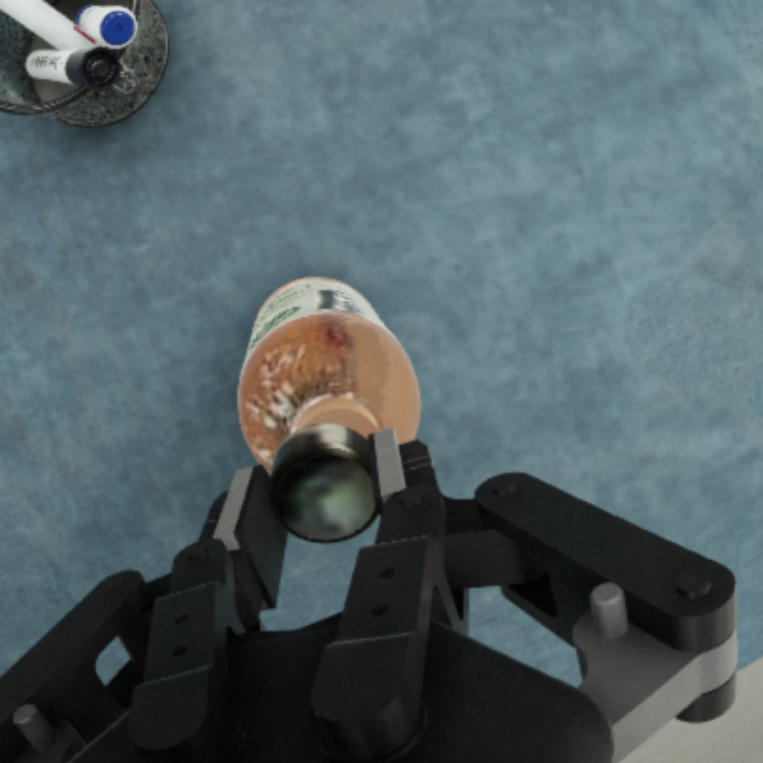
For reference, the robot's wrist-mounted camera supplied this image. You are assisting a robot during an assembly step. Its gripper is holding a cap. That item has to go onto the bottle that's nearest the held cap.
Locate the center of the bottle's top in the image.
(338, 452)
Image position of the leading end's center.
(326, 471)
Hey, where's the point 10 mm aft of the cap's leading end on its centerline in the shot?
(327, 490)
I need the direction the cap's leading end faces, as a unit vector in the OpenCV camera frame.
[-0.07, -0.26, 0.96]
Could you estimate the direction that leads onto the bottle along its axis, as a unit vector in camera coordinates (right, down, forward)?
[-0.12, -0.12, 0.99]
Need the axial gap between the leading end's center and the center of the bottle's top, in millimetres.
11.5
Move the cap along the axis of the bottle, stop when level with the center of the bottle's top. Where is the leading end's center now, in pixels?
(324, 456)
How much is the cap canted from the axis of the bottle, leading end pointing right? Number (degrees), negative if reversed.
+4
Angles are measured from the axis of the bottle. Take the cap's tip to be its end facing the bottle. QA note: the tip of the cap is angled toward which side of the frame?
Right
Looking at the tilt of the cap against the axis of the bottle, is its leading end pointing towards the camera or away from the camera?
towards
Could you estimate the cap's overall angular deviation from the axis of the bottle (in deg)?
9
